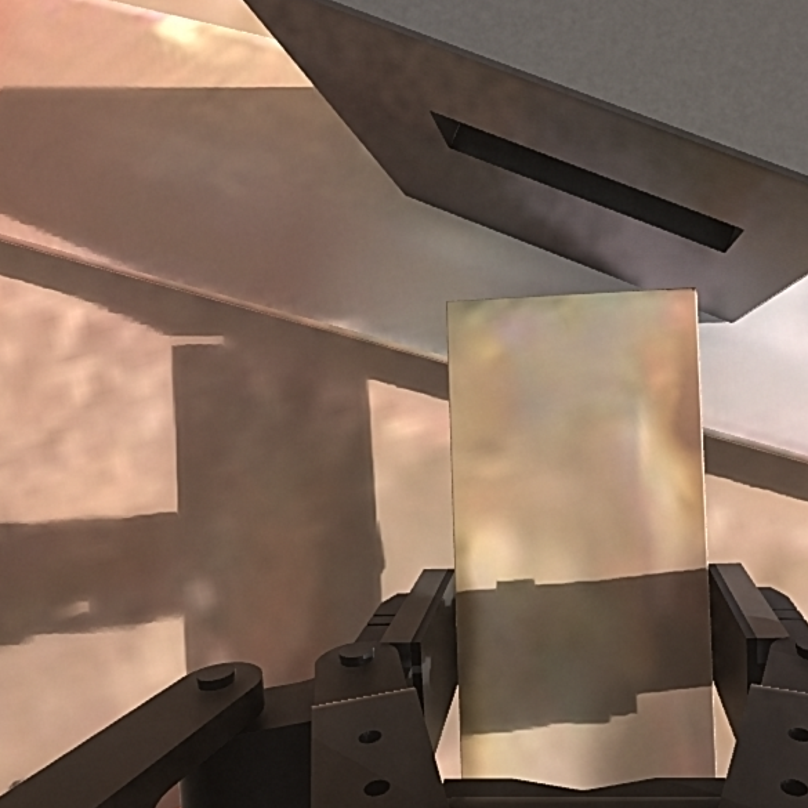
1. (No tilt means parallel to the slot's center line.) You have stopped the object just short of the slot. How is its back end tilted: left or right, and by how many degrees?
Right, 25°
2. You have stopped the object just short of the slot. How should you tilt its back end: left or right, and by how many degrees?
Left, 25°
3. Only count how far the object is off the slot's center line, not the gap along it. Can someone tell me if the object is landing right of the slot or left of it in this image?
It's landing right of it.
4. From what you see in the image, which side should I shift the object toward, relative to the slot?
The left
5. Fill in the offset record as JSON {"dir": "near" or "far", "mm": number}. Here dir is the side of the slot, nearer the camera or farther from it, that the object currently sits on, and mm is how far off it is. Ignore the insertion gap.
{"dir": "far", "mm": 24}
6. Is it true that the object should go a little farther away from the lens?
No
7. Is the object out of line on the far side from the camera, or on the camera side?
On the far side from the camera, 24 mm.
